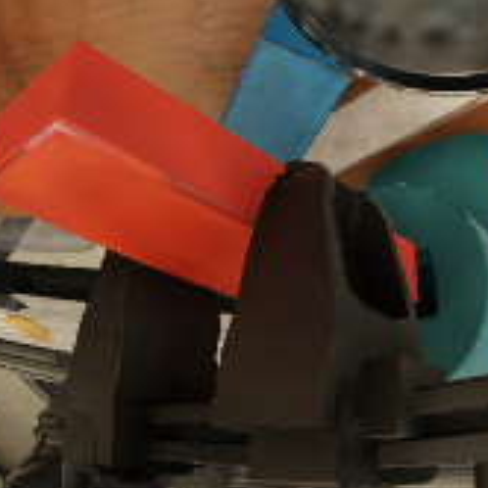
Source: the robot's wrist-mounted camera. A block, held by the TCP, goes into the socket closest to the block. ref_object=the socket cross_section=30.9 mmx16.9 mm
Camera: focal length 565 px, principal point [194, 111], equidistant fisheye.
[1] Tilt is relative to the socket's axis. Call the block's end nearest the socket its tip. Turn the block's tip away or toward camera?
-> away
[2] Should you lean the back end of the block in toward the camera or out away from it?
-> toward
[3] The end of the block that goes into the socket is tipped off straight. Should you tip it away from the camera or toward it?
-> away
